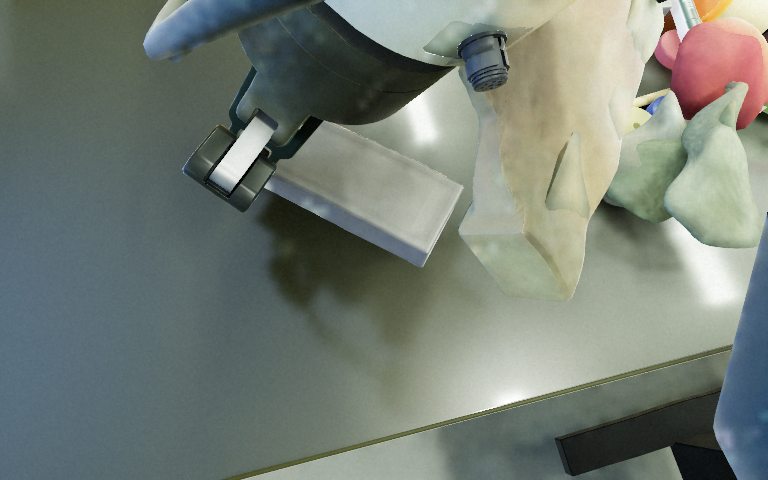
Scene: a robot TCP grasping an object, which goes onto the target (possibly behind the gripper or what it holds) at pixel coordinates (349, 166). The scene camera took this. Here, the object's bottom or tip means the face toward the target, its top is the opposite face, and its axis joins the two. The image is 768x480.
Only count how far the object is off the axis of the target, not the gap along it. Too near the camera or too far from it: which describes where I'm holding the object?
Too near the camera.
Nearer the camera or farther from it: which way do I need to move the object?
Farther from it.
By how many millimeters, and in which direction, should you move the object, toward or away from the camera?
22.4 mm away from the camera
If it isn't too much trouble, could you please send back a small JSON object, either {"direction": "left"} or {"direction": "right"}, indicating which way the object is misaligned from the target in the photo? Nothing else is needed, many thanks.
{"direction": "left"}
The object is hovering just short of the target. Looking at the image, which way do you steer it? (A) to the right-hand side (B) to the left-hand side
A
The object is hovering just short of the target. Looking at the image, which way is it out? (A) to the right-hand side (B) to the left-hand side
B
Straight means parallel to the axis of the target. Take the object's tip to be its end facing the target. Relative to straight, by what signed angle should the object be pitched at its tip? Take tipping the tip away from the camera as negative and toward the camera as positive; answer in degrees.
-4°
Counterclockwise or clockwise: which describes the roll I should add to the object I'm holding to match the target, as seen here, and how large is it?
Counterclockwise, 3°.
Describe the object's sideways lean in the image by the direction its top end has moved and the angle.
Left, 2°
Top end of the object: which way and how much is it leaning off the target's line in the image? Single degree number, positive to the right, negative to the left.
-2°
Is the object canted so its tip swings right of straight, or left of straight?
Right
